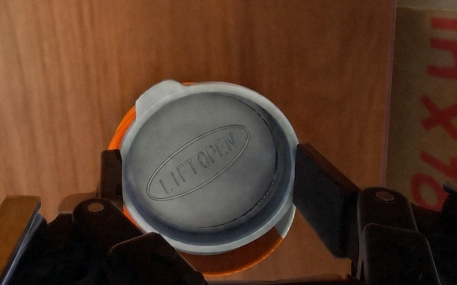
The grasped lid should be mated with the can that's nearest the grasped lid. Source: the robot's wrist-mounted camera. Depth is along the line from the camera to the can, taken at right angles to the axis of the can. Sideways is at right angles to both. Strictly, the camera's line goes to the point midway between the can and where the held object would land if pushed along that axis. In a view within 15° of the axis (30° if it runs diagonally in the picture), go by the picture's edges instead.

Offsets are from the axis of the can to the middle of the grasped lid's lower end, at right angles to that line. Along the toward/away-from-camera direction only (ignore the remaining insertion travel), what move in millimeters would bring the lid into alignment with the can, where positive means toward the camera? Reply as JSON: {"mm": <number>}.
{"mm": -20.7}

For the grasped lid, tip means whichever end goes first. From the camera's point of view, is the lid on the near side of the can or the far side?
The near side.
